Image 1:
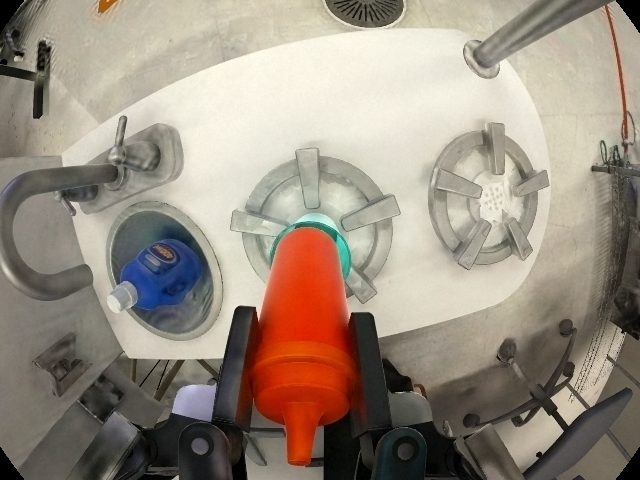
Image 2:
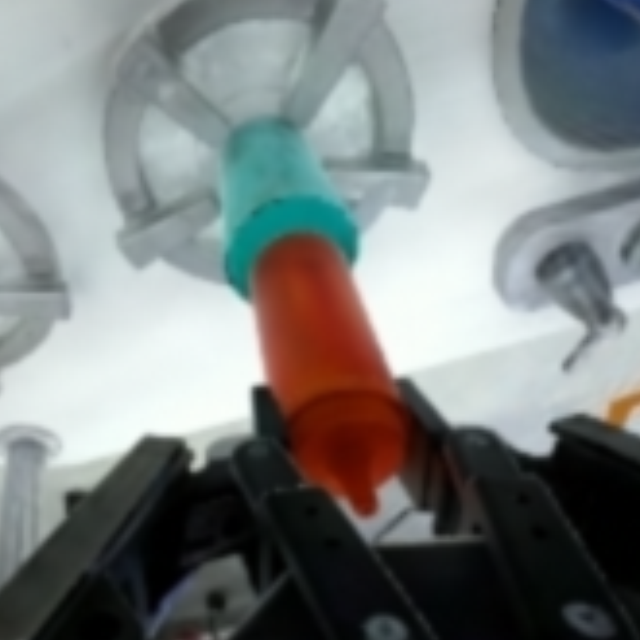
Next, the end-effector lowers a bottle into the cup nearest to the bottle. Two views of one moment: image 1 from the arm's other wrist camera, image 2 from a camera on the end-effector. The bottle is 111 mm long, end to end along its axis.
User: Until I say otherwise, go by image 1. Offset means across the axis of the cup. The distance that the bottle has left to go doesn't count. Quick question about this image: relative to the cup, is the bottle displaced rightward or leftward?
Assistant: It's displaced leftward.

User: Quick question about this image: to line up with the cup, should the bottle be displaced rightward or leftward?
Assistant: It should be displaced rightward.

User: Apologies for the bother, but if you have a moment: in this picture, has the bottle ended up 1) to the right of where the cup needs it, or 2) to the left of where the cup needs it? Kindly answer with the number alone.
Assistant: 2

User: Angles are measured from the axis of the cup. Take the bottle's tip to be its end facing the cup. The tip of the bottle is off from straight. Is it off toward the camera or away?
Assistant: toward

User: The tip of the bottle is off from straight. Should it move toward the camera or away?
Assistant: away

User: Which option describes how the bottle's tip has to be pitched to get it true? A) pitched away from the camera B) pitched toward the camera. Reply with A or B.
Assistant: A

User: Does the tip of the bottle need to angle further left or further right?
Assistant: Further right

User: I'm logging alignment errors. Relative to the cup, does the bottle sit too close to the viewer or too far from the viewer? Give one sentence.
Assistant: It sits too close to the viewer.

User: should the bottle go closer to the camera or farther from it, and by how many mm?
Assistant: farther from the camera, 5 mm

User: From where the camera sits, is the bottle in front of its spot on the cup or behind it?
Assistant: in front
